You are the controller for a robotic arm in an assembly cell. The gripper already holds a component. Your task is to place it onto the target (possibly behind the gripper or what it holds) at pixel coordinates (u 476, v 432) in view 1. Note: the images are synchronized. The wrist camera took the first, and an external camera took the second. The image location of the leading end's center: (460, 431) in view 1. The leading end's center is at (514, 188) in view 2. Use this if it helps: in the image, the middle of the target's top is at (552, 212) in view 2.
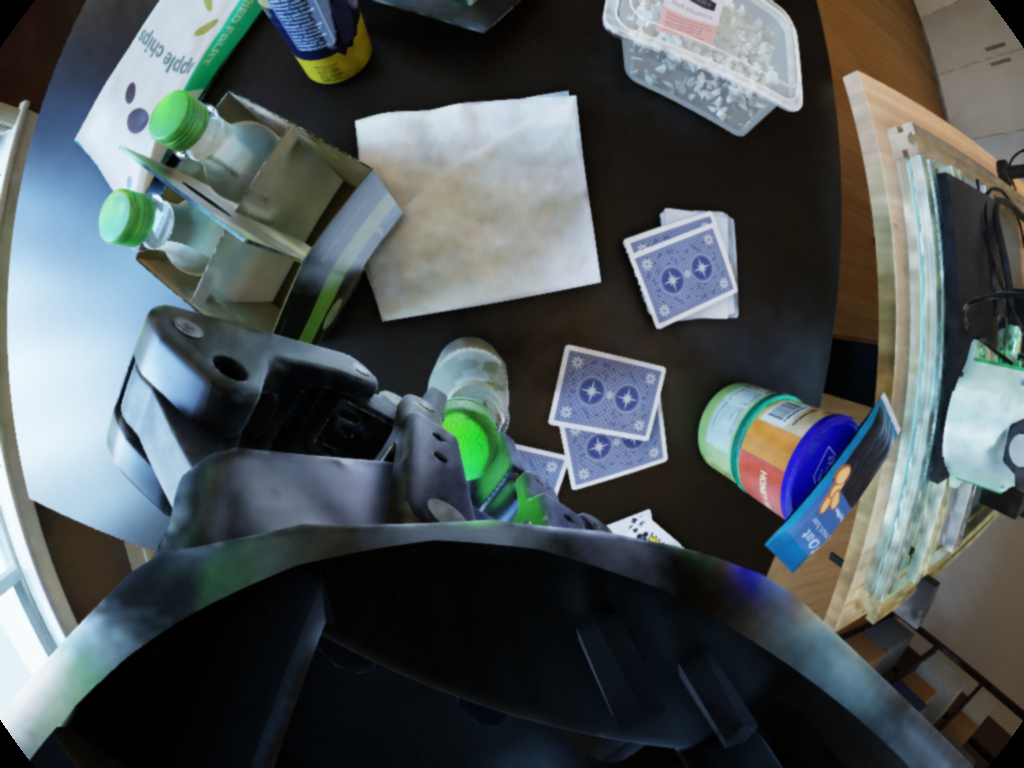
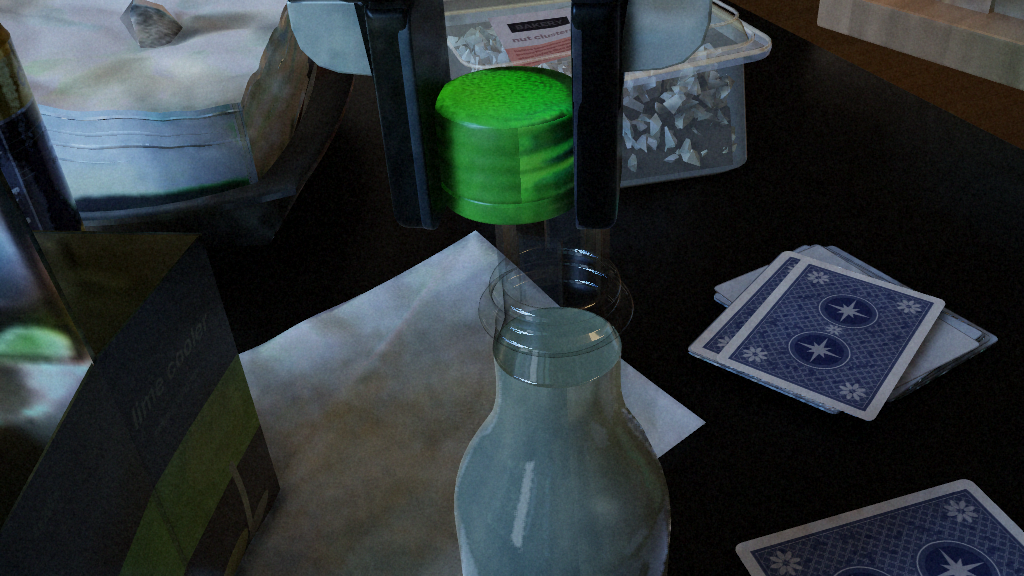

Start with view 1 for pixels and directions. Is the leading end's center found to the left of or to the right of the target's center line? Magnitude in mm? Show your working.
Leading end at (460, 431), target at (476, 432)
Gap along the axis ≈ 5.7 mm
Pushed straight on, it lands at (460, 427)
Its miss has a component of 15.8 px to the left
Scale that way ≈ 2.66 px/mm
Offset = 15.8 / 2.66 = 5.9 mm
Answer: 5.9 mm left
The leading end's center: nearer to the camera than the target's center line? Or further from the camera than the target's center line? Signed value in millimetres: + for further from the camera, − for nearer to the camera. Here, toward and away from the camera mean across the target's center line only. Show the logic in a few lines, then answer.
View 1: leading end at (460, 431), target at (476, 432)
View 2: leading end at (514, 188), target at (552, 212)
Let g be the gap along the axis, d the offset away from view 1's camera, and s the offset to the right in view 1
s ≈ -5.9 mm
In view 1 it looks -1.1 mm out along the axis: 0.3 g + 0.95 d + 0.06 s = -1.1
In view 2 it looks 4.4 mm out along the axis: 0.86 g - 0.43 d + 0.27 s = 4.4
Solving: g = 5.7 mm, d = -2.6 mm
Answer: -2.6
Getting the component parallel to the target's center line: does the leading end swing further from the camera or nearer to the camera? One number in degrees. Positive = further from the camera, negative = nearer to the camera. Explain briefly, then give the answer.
If it were straight, the component would be seen about 17° from end-on
It's seen about 17° from end-on
Its rear end leans 17 - 17 = 0°
Answer: 0
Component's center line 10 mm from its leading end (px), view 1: (461, 440)
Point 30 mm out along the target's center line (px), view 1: (480, 461)
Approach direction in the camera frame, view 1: [-0.12, -0.18, 0.98]
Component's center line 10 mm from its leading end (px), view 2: (511, 135)
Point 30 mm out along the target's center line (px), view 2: (546, 48)
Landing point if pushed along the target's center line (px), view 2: (516, 216)
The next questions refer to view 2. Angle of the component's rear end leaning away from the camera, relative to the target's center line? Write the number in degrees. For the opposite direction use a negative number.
1
